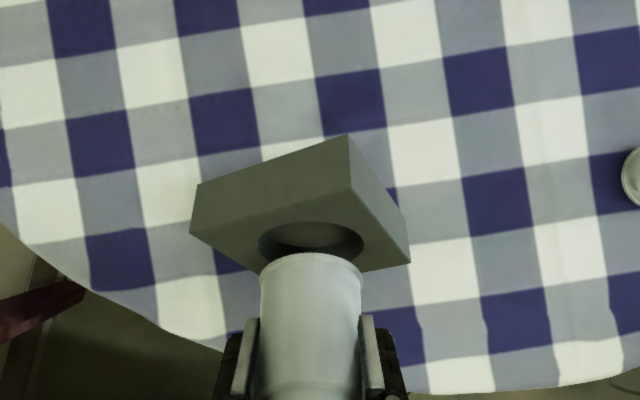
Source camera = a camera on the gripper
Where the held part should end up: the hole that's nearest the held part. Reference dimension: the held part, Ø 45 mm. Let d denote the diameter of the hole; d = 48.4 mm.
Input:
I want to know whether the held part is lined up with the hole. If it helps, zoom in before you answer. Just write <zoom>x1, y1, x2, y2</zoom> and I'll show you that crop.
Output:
<zoom>190, 140, 450, 400</zoom>
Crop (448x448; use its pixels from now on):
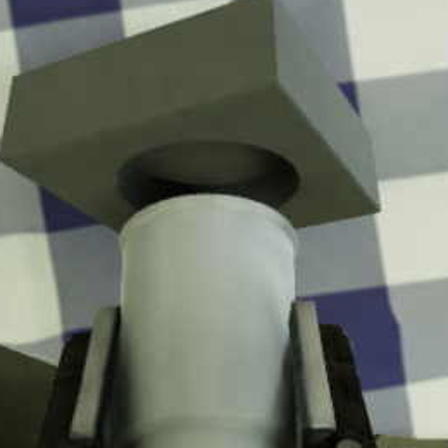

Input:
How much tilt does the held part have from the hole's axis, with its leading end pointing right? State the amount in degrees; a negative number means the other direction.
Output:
0

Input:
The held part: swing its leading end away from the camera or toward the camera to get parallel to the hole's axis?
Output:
Toward

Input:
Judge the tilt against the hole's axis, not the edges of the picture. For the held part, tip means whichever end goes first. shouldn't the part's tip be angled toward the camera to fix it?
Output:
yes
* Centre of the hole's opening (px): (207, 185)
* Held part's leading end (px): (208, 244)
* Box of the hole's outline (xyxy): [115, 139, 299, 222]
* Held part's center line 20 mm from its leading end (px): (207, 318)
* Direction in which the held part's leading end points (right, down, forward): [-0.01, -0.74, 0.67]
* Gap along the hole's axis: 15 mm
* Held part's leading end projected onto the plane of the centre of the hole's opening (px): (208, 190)
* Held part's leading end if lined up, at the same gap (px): (207, 239)
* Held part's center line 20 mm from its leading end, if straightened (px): (208, 323)
